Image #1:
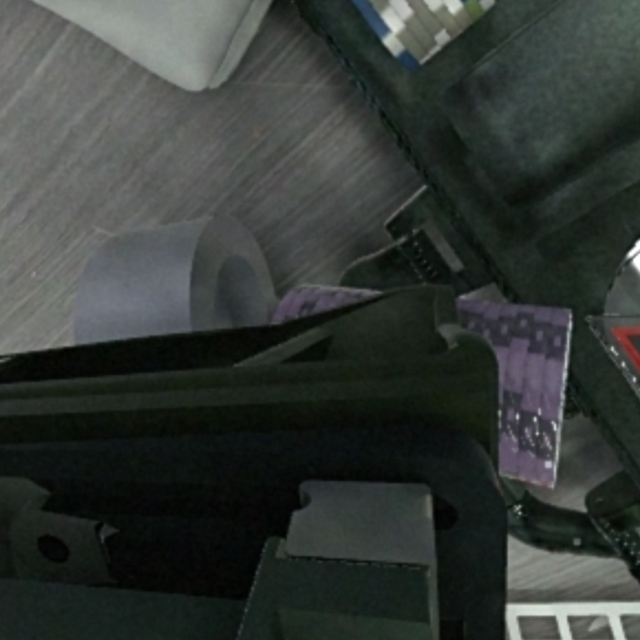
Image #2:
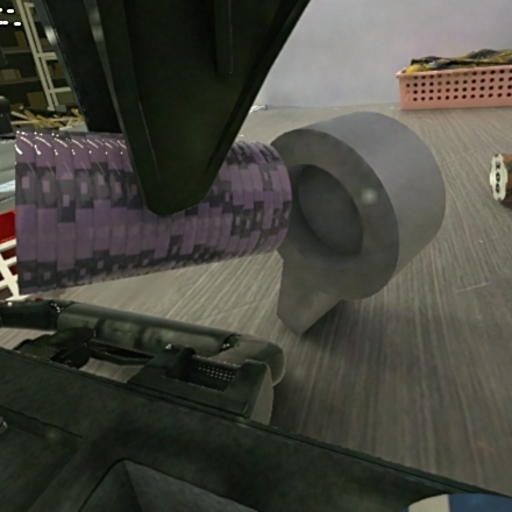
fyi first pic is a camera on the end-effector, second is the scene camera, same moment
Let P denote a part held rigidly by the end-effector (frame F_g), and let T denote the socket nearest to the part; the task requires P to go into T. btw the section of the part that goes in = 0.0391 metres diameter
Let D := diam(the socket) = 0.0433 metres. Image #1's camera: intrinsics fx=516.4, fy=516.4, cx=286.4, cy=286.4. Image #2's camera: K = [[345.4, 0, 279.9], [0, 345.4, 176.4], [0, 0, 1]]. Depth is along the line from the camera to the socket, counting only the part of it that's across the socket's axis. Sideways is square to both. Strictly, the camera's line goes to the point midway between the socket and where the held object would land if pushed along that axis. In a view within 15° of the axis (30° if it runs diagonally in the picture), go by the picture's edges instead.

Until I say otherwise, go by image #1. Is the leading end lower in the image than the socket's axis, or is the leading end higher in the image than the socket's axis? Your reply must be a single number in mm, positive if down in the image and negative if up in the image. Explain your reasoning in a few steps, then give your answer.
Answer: Leading end at (299, 352), socket at (244, 321)
Gap along the axis ≈ 20.4 mm
Pushed straight in, it lands at (233, 358)
Its miss has a component of 36.0 px down in the image
Scale that way ≈ 3.25 px/mm
Offset = 36.0 / 3.25 = 11.1 mm
=> +11.1
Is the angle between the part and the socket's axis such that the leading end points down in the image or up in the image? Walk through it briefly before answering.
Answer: Leading end at (299, 352)
50 mm back along its center line: (483, 382)
If it were straight, that would be at (484, 333)
The difference has a component of 45.7 px down in the image
At about 4.1 px/mm, that's 45.7 / 4.1 = 11.1 mm
Its tail end leans asin(11.1 / 50) = 13° that way, so its leading end points up in the image
=> Up
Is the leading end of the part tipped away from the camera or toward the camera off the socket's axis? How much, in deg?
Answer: Away, 12°
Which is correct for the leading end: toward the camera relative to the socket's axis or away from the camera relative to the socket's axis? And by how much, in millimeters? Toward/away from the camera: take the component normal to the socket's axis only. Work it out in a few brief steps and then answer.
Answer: Image #1: leading end at (299, 352), socket at (244, 321)
Image #2: leading end at (258, 197), socket at (314, 217)
Let g be the gap along the axis, d the offset away from image #1's camera, and s the offset downward in image #1
s ≈ 11.1 mm
In image #1 it looks 14.3 mm out along the axis: 0.92 g + 0.38 d - 0.01 s = 14.3
In image #2 it looks -15.7 mm across the axis (down is positive): 0.6 d - 0.8 s = -15.7
Solving: g = 20.4 mm, d = -11.4 mm
=> Toward, 11.4 mm
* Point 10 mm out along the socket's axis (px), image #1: (274, 317)
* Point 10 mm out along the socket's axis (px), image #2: (296, 228)
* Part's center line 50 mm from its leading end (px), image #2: (97, 206)
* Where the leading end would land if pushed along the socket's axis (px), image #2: (297, 180)
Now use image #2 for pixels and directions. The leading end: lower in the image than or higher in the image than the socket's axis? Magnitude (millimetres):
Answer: Higher, 15.9 mm
